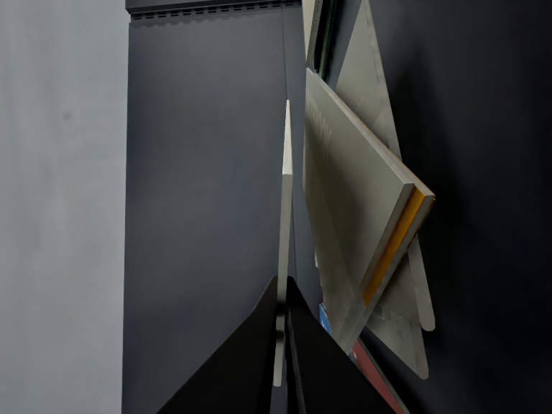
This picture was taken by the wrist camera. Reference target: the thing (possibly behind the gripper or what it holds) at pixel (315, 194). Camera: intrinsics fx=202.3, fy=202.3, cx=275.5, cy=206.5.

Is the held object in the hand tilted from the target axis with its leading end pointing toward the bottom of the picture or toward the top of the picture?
Down

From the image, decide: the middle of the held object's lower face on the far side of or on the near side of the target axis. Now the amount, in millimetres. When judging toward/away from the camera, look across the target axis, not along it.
Unclear from this view: probably between 16.0 mm to the near side and 7.0 mm to the far side. A closer look or another angle would help.

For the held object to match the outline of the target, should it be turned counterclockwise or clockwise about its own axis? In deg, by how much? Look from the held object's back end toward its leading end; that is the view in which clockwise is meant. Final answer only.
Clockwise, 8.8 deg

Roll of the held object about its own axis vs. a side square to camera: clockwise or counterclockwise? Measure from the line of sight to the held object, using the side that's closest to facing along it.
Clockwise
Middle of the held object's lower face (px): (286,203)
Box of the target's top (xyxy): [302, 93, 376, 349]
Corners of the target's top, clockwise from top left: (304,93), (376,241), (332,349), (302,184)
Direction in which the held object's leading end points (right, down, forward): [1.00, 0.03, -0.04]
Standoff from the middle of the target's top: 26.1 mm
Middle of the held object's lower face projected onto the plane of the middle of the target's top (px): (317,202)
